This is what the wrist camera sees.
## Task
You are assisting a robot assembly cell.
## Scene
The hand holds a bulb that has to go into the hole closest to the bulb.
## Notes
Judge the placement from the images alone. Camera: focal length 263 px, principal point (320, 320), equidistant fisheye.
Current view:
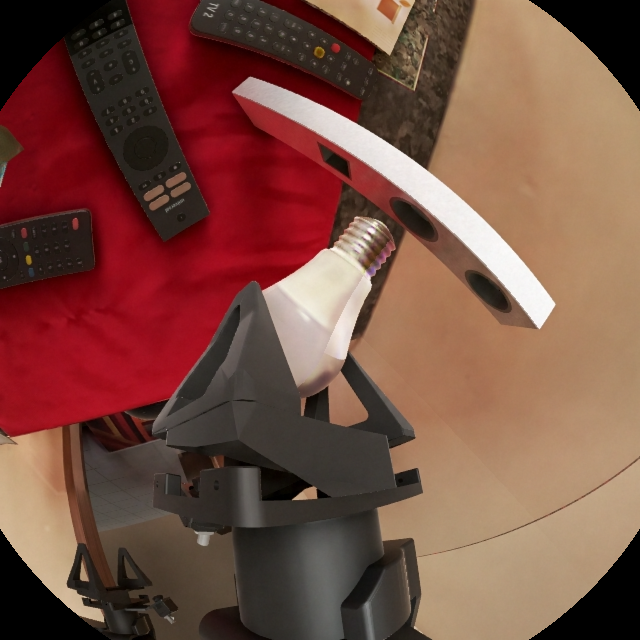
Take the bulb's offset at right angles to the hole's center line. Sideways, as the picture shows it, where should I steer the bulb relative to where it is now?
Further right
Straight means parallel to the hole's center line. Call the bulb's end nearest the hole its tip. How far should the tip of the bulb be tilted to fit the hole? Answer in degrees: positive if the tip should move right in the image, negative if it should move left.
+3.9°
